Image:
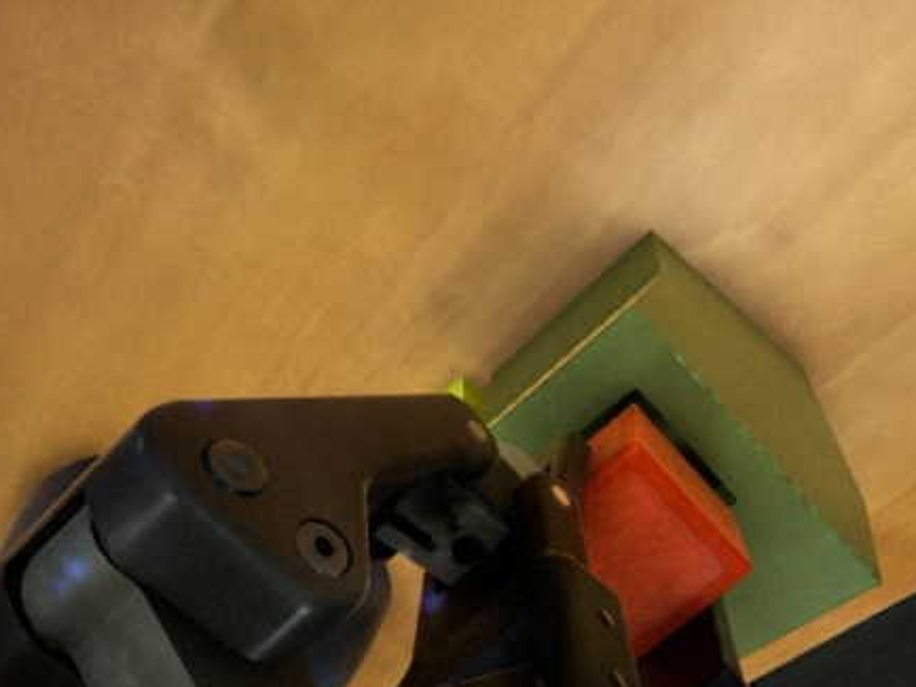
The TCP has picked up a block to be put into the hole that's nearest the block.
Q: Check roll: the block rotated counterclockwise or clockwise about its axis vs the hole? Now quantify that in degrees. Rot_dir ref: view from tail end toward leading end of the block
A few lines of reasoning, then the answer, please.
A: Across its leading end, its midline runs from (568, 550) to (683, 456)
Matched to the hole, that would run from (569, 551) to (682, 455)
So it's rolled about 1° clockwise
Final answer: Clockwise, 1 deg

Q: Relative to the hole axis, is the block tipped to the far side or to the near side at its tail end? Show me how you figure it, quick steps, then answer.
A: Leading end at (624, 504)
20 mm back along its center line: (627, 541)
If it were straight, that would be at (604, 550)
The difference has a component of 15.3 px to the near side
At about 3.81 px/mm, that's 15.3 / 3.81 = 4.0 mm
Its tail end leans asin(4.0 / 20) = 12° that way, so its leading end points to the far side
Final answer: Near side

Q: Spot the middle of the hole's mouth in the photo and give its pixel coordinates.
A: (631, 485)

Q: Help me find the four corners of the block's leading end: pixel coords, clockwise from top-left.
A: (518, 498), (633, 401), (732, 510), (616, 602)

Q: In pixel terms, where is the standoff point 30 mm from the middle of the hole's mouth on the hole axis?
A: (602, 551)

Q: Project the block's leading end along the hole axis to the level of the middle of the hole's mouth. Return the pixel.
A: (633, 485)
